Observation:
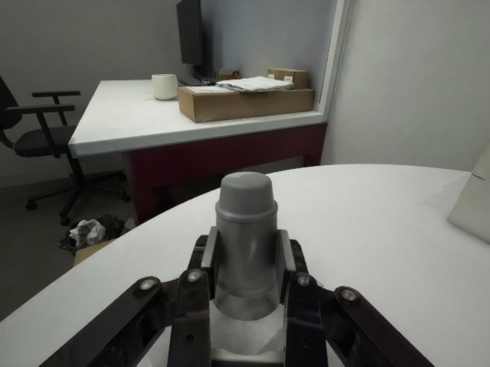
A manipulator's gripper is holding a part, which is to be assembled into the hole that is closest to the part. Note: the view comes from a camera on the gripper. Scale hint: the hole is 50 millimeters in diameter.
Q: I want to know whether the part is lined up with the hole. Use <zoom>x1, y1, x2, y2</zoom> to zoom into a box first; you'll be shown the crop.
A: <zoom>130, 140, 350, 360</zoom>
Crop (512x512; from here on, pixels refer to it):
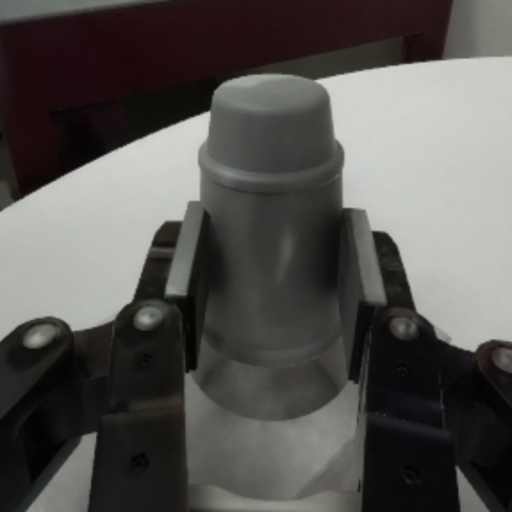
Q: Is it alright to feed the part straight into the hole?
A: Not yet. Swing the part's top 9.2° toward the camera, pivoting on its leading end. Move the part 4 mm toward the camera. Then slide it straight in.
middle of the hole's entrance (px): (270,334)
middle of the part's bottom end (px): (271,309)
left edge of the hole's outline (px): (184,331)
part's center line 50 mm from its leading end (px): (273,153)
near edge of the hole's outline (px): (268,421)
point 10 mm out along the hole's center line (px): (271,311)
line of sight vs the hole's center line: 37.8°
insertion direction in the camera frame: [-0.02, 0.88, 0.48]
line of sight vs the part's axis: 49.3°
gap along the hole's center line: 6 mm
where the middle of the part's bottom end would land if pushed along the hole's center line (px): (270,322)
